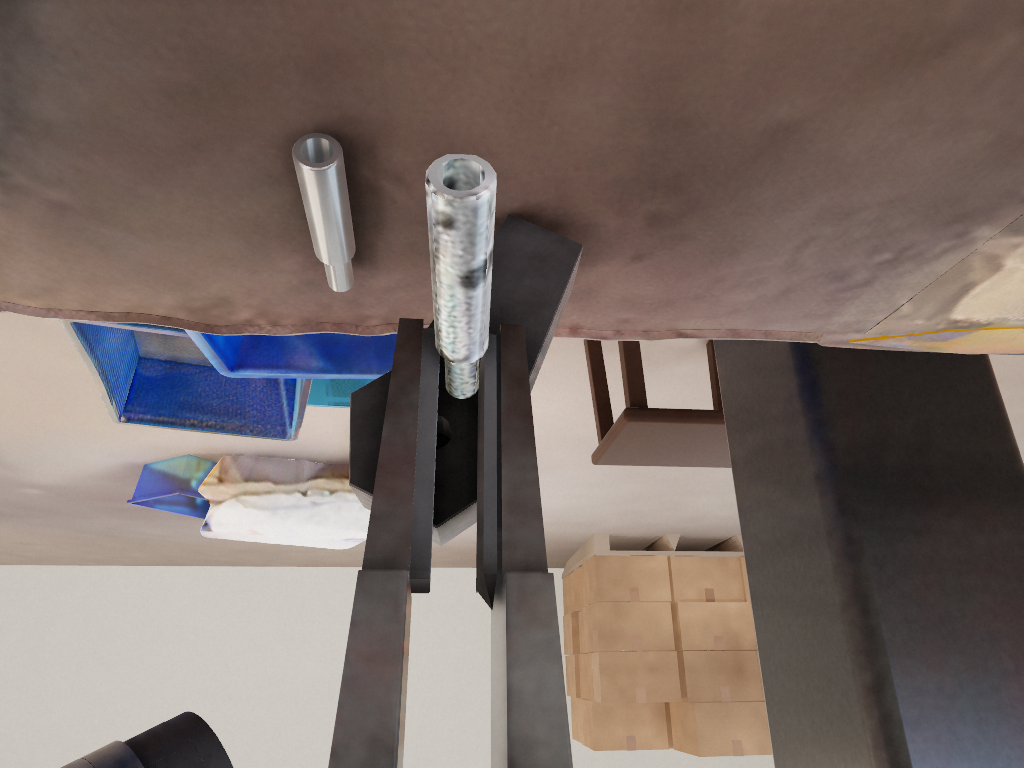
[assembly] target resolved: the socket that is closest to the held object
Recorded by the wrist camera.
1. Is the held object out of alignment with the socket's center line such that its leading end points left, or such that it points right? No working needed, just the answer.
Left
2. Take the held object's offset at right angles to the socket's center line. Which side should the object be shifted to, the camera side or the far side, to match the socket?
The camera side, 7 mm.
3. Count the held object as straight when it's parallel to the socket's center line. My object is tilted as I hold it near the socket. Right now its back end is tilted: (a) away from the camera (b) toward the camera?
a
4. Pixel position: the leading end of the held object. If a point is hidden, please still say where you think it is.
(462, 386)
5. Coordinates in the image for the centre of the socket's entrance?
(433, 431)
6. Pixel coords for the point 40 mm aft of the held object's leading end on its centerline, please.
(461, 230)
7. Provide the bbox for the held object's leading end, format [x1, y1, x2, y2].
[446, 372, 478, 400]
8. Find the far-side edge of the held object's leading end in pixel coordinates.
(460, 372)
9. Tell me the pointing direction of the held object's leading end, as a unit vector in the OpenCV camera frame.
[-0.06, 0.53, 0.84]
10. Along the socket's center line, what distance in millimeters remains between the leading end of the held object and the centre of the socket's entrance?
4 mm
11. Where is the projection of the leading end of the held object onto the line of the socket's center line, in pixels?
(431, 423)
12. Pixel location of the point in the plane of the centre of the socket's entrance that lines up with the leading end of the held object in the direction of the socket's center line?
(462, 395)
